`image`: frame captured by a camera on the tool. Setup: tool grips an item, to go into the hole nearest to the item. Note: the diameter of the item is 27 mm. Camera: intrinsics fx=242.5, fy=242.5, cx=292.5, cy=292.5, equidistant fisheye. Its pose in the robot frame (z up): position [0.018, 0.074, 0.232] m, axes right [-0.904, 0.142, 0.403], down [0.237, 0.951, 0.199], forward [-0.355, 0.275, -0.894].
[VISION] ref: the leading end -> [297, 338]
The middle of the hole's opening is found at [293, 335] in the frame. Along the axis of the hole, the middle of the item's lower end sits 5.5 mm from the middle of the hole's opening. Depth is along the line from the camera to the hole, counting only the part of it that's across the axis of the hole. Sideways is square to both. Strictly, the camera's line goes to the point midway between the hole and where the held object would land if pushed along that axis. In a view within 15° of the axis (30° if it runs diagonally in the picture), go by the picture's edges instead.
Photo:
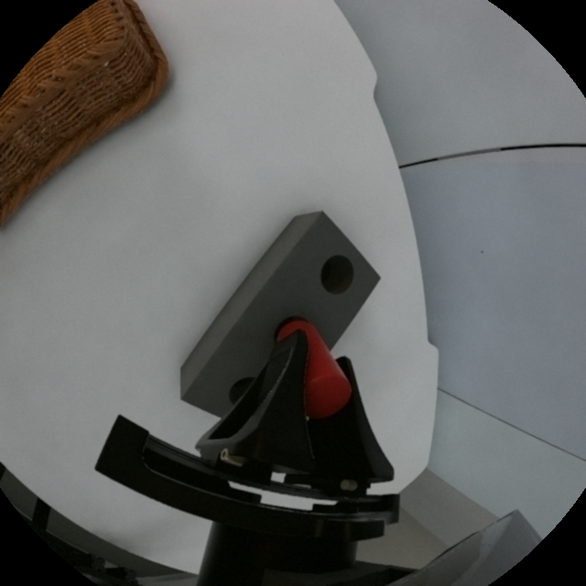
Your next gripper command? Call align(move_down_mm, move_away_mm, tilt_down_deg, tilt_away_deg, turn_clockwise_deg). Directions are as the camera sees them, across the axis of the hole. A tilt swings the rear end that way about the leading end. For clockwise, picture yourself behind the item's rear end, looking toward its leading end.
align(0.2, -0.5, -13, 5, 0)

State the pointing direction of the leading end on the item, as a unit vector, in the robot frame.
[-0.23, -0.05, -0.97]

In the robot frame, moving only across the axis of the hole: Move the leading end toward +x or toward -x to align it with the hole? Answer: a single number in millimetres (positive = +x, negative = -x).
0.5

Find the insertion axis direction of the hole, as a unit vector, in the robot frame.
[0.00, 0.00, -1.00]

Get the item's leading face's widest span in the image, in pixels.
41 px

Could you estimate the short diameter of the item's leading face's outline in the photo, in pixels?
35 px

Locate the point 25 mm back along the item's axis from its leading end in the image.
[306, 359]

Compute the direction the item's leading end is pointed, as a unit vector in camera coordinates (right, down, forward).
[-0.19, -0.30, 0.94]

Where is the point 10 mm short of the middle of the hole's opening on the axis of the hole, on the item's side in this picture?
[299, 341]

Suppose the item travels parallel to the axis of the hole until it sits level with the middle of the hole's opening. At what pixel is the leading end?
[293, 335]
